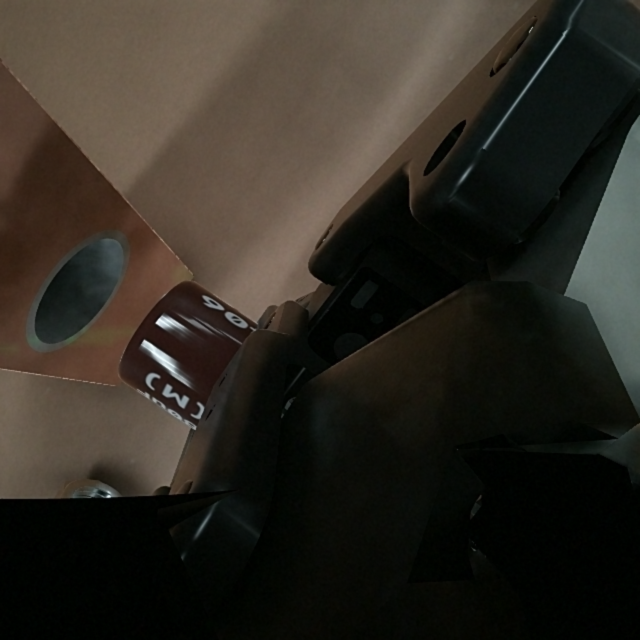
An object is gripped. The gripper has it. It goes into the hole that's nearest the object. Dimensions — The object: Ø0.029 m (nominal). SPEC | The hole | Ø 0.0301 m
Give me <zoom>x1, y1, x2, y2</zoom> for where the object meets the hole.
<zoom>40, 160, 310, 430</zoom>
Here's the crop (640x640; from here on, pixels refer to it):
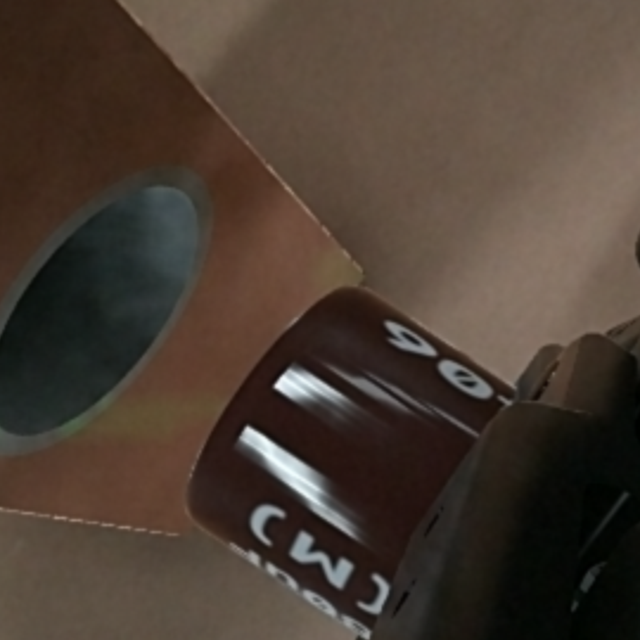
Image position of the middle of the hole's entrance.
x=100, y=312
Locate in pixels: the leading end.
x=272, y=397
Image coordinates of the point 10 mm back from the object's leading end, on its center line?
x=354, y=452
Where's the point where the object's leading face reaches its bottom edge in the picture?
x=185, y=516
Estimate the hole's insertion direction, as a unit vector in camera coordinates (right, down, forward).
[-0.85, -0.53, 0.09]
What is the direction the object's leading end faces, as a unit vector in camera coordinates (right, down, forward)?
[-0.83, -0.56, 0.01]
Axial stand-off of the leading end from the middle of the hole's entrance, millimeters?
20.9 mm
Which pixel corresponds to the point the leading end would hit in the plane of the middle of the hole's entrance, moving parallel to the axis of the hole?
x=105, y=289
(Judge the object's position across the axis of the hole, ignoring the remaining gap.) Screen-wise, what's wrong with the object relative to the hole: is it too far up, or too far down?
It's too far up on the screen.
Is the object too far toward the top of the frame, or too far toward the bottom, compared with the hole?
Too far toward the top
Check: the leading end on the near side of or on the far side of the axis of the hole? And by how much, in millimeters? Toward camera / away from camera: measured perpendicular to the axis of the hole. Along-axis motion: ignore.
2.1 mm to the near side
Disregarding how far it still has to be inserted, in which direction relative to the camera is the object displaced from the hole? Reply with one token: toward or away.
toward
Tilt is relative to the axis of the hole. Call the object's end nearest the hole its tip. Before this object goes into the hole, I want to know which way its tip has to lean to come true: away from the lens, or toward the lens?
Away from the lens
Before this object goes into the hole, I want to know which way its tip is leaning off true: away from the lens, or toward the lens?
Toward the lens
